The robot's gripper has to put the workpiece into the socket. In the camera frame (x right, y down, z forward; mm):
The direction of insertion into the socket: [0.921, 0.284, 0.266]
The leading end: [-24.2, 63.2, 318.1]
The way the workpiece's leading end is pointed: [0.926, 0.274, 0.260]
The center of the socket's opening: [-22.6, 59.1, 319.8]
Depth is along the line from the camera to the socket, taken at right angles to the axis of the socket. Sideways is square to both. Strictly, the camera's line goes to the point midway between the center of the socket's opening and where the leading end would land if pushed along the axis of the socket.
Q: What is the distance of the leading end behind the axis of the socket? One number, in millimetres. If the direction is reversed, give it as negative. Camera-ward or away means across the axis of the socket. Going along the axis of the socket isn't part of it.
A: -1
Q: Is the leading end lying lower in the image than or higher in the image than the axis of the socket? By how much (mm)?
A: 5 mm lower
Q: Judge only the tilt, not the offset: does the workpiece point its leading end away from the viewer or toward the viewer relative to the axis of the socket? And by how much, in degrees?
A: 0.5° toward
